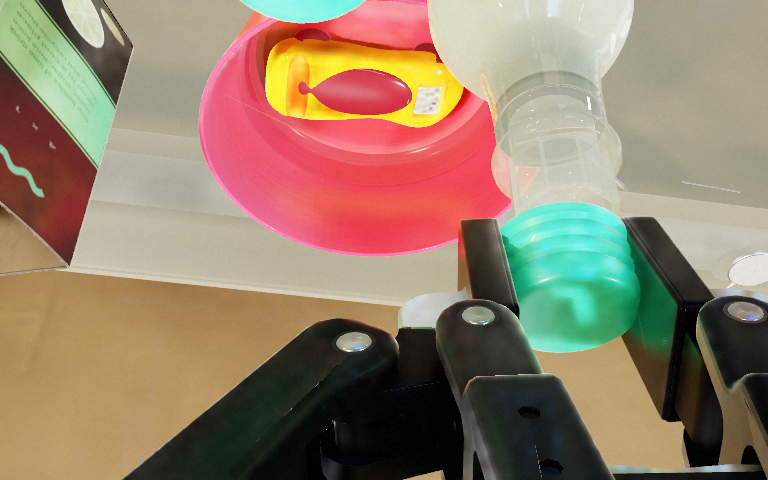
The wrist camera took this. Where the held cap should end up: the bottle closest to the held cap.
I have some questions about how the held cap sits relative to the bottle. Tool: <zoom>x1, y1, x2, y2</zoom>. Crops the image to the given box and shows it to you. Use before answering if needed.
<zoom>400, 90, 650, 340</zoom>
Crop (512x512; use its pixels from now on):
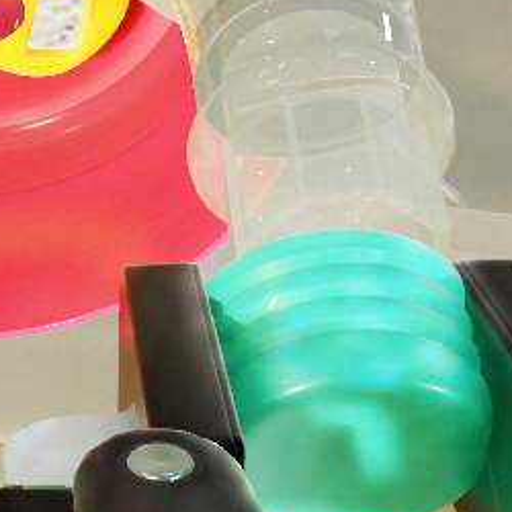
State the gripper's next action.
Tilt the held cap's rear end 2 degrees toward the viewer, pivoting on its leading end. Shift the held cap 2.3 mm to the right and 3.8 mm toward the viewer. Then push it straight on.
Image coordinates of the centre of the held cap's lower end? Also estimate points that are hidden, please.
[323, 315]
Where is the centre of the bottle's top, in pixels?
[341, 265]
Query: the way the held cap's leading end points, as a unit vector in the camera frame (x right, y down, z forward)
[-0.01, -0.78, 0.63]
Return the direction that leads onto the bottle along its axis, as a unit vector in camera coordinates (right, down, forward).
[0.01, -0.75, 0.66]
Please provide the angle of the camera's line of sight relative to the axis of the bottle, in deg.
48
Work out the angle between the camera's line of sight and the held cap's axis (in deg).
52
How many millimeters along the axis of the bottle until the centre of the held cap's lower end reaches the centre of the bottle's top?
2.3 mm
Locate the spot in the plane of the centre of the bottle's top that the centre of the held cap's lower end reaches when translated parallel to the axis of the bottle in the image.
[320, 296]
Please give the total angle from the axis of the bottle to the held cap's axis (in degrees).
2
